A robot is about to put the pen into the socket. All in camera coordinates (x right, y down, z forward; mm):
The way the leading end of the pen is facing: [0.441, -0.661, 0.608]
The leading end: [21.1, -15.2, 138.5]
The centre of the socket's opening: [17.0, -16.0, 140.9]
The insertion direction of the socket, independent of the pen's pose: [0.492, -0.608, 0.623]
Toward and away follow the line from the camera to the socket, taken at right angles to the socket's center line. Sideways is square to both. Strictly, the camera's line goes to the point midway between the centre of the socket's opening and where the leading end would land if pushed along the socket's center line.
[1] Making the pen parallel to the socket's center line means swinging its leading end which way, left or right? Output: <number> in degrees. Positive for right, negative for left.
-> 4.2
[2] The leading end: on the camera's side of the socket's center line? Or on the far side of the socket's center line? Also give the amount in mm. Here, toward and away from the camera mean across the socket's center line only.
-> camera's side, 3 mm
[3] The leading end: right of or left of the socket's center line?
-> right
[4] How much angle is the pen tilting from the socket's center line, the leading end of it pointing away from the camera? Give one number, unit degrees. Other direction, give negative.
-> -1.2
